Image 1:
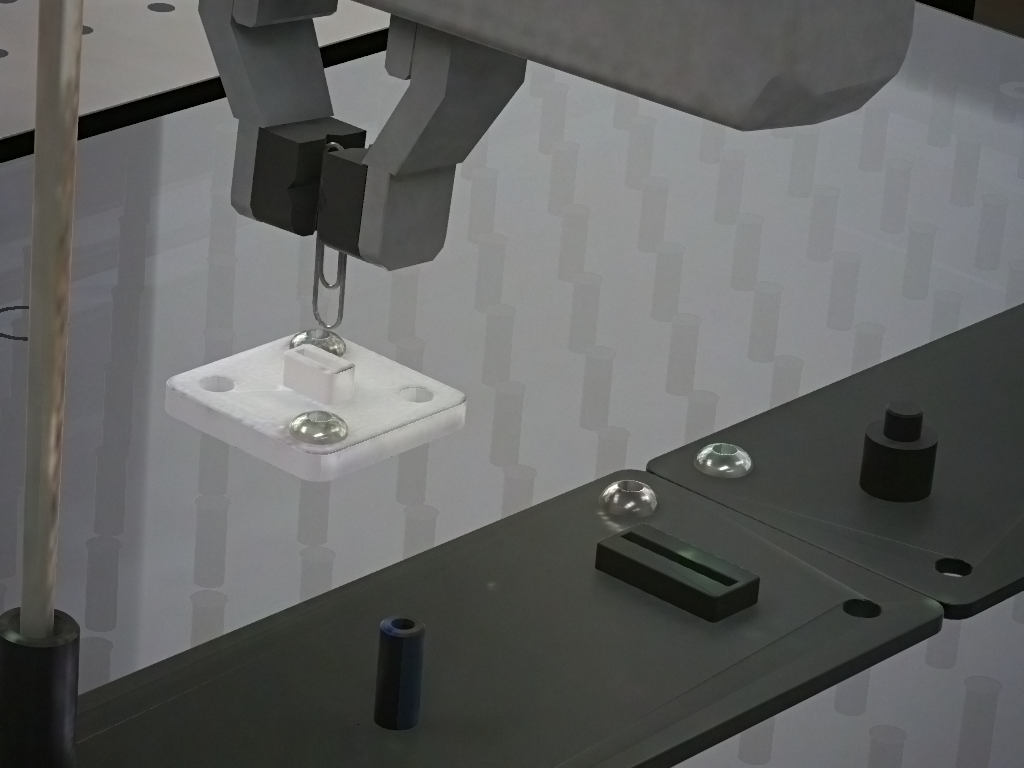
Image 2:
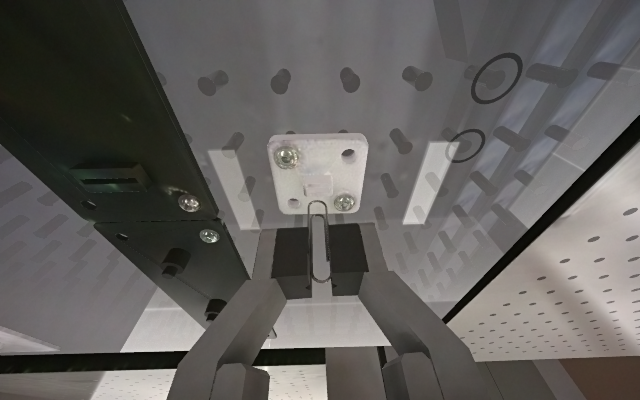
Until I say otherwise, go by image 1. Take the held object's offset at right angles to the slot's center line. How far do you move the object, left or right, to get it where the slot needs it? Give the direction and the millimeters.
0.9 mm left

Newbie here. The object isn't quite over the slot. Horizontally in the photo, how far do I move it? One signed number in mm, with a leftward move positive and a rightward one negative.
+0.9 mm

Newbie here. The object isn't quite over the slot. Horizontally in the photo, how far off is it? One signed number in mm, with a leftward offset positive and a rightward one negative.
-0.9 mm

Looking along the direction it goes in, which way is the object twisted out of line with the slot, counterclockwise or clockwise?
It's twisted 4° clockwise out of line.

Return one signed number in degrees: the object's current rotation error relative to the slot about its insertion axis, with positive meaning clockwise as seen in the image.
4

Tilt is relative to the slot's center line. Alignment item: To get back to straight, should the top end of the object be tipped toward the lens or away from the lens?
The top end should be tipped 2° toward the lens.

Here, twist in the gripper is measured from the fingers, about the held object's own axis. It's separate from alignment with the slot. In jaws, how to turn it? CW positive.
-6°

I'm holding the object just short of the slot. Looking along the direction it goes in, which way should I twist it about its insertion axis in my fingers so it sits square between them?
Counterclockwise
